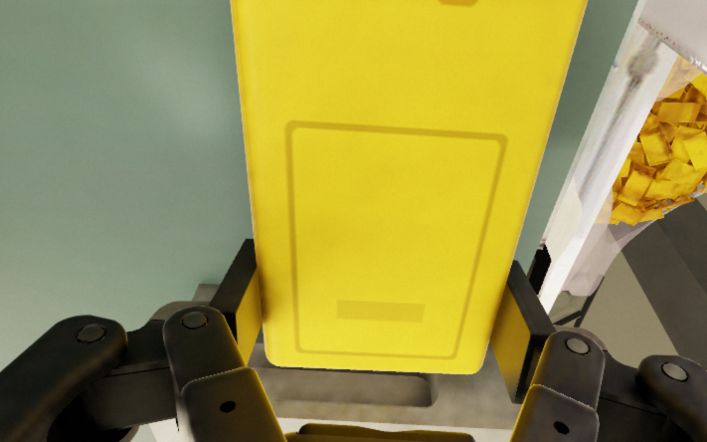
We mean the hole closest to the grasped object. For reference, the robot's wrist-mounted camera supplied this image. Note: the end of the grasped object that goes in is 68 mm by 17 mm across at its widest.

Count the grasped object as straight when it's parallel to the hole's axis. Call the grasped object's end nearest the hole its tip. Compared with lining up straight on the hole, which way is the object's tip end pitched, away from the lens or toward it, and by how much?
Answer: Toward the lens, 5°

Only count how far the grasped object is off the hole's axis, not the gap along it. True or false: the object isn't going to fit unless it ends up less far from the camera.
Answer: False

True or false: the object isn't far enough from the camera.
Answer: True

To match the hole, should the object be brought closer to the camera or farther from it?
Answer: Farther

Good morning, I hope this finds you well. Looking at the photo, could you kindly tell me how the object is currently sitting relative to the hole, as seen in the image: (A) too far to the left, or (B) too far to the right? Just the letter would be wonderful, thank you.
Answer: B

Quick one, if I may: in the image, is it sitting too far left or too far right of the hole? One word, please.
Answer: right
